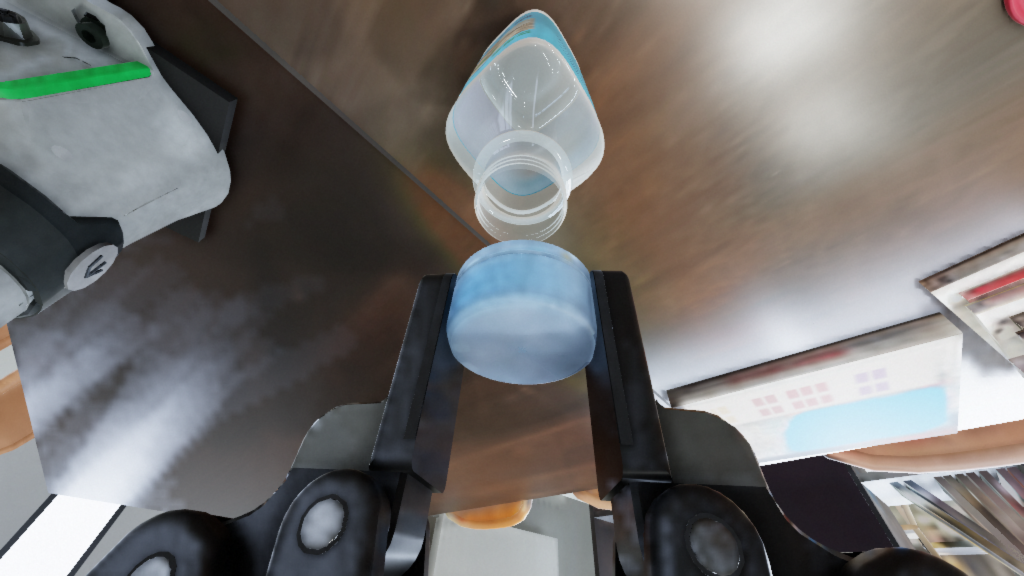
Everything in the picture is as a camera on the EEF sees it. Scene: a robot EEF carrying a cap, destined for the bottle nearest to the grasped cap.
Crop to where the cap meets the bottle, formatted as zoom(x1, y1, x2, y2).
zoom(420, 140, 680, 400)
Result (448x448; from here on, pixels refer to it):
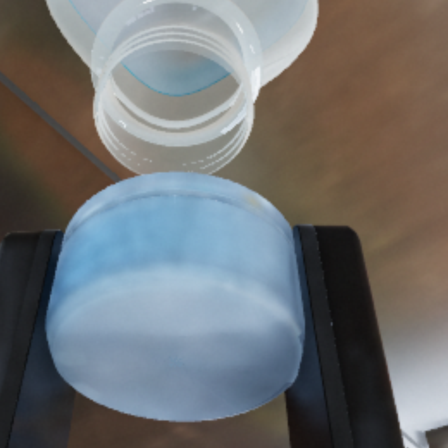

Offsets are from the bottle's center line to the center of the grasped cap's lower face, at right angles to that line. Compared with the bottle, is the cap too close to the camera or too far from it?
Too far

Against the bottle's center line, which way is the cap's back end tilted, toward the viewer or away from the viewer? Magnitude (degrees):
1° away
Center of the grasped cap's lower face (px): (179, 261)
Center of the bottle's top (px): (172, 120)
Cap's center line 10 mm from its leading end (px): (176, 322)
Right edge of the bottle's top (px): (253, 124)
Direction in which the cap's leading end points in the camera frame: [0.06, -0.72, 0.69]
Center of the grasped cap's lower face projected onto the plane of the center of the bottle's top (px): (185, 134)
